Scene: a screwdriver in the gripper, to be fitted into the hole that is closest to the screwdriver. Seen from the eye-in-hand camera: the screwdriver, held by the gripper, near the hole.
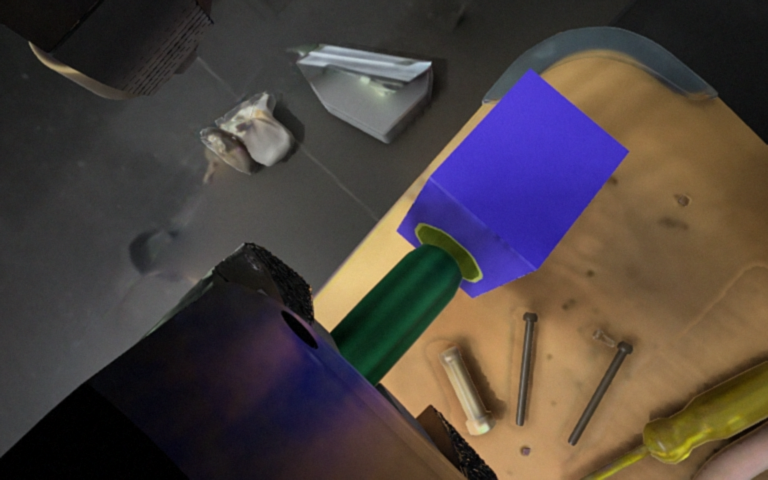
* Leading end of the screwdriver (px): [447, 256]
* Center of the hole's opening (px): [447, 253]
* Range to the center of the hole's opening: 18.2 cm
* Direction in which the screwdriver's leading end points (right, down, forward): [0.69, -0.70, 0.18]
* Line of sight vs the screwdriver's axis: 76°
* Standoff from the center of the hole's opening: 1.3 mm
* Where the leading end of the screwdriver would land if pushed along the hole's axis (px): [450, 253]
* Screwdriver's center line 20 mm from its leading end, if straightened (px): [412, 297]

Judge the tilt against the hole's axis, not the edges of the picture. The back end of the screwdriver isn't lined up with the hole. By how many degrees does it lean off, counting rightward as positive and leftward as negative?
-2°

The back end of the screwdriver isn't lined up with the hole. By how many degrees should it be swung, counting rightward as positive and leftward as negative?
+2°

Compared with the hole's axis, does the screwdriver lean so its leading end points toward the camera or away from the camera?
Toward

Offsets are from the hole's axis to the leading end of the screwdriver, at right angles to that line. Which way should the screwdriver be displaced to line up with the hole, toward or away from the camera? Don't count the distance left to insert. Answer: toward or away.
away

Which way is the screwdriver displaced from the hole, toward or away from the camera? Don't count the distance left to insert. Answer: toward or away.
toward
